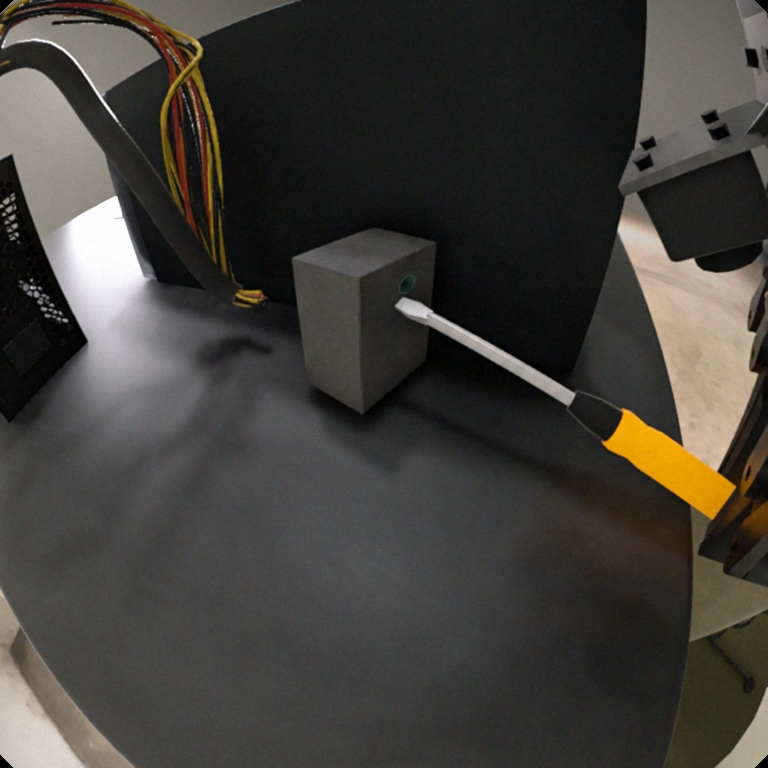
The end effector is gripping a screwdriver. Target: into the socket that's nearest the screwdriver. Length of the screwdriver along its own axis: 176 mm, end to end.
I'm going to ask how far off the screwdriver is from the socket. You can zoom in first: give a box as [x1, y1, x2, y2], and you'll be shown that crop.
[360, 250, 460, 350]
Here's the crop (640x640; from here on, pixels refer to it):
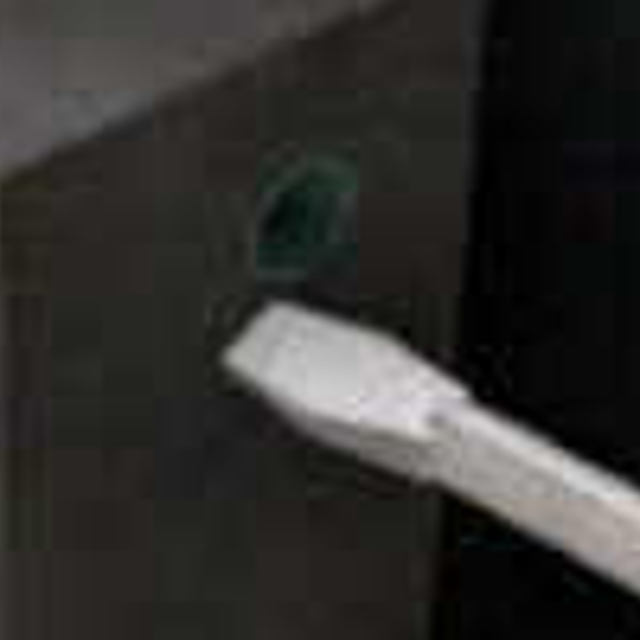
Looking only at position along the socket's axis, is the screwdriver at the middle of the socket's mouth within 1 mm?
Yes
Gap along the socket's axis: 0.6 mm
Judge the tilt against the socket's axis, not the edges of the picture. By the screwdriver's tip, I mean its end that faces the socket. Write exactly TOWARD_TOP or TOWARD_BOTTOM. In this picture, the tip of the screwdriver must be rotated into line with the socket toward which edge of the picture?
TOWARD_BOTTOM
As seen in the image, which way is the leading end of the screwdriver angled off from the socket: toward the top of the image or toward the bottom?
top
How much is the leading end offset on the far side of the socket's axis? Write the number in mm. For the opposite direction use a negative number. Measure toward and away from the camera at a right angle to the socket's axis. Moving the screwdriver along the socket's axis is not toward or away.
-2.4
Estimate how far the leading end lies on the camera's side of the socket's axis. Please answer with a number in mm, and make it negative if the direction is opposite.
2.4
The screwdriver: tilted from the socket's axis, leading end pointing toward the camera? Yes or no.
Yes
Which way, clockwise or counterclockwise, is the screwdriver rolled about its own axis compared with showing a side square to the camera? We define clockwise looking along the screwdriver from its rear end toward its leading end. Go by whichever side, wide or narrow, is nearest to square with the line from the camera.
Clockwise
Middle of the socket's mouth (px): (301, 220)
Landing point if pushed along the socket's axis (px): (241, 331)
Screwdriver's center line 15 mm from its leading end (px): (461, 445)
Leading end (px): (249, 334)
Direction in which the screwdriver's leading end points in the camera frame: [-0.80, -0.50, 0.32]
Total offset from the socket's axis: 7.9 mm
